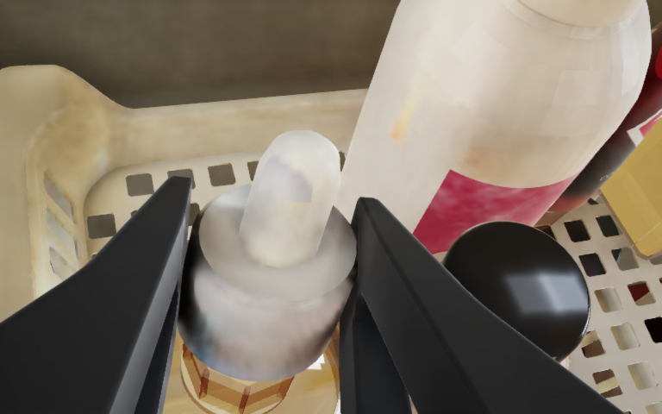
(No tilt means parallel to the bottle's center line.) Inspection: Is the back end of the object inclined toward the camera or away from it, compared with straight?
The back end is inclined 15° away from the camera.

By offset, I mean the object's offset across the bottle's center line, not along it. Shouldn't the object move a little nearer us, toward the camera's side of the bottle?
Yes
